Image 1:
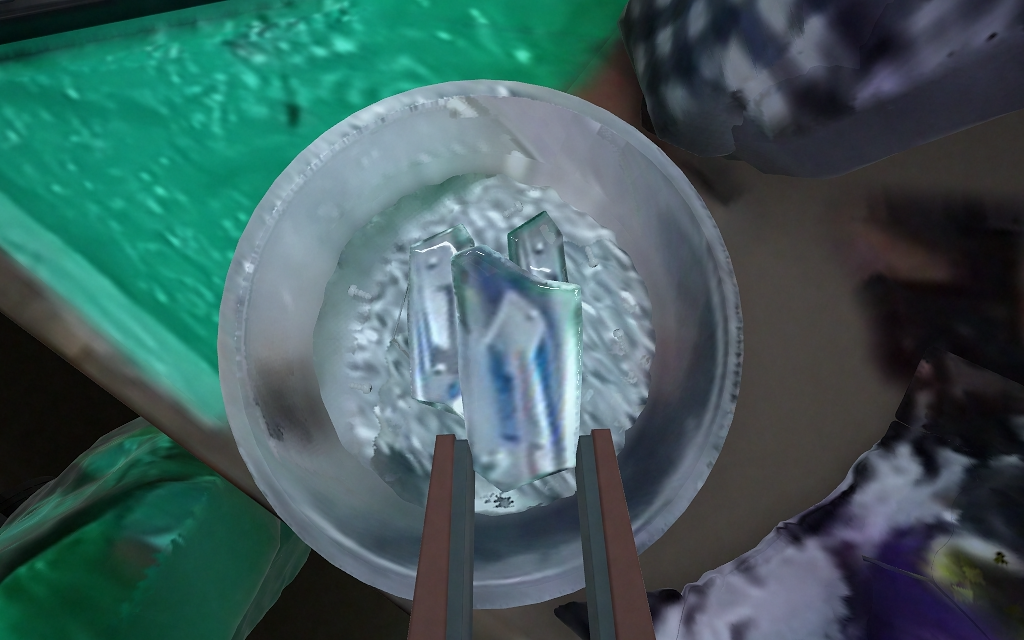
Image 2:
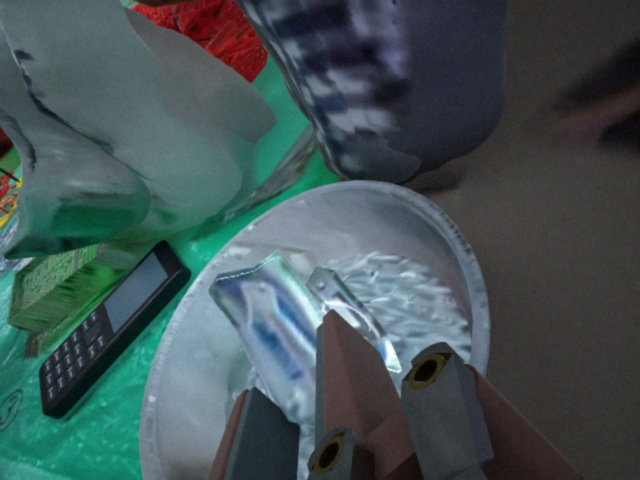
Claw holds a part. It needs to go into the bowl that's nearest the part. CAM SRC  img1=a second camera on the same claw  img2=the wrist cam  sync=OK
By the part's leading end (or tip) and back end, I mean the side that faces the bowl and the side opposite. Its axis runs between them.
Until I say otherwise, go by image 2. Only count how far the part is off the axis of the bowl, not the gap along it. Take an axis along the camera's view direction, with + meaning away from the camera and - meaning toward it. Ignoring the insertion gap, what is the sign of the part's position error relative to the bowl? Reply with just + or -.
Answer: -

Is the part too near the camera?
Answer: Yes

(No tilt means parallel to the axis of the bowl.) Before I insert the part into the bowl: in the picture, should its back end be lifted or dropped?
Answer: Lifted

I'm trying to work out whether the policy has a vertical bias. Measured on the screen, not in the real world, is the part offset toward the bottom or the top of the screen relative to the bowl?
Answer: Bottom

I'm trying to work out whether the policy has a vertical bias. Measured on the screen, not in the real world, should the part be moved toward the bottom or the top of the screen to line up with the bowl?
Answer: Top

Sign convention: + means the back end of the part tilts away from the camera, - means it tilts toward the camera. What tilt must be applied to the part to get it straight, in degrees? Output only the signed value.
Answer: +13.0

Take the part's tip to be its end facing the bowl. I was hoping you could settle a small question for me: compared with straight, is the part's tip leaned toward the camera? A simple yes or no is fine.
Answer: No

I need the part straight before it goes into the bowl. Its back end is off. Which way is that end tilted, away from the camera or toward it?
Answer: Toward the camera.
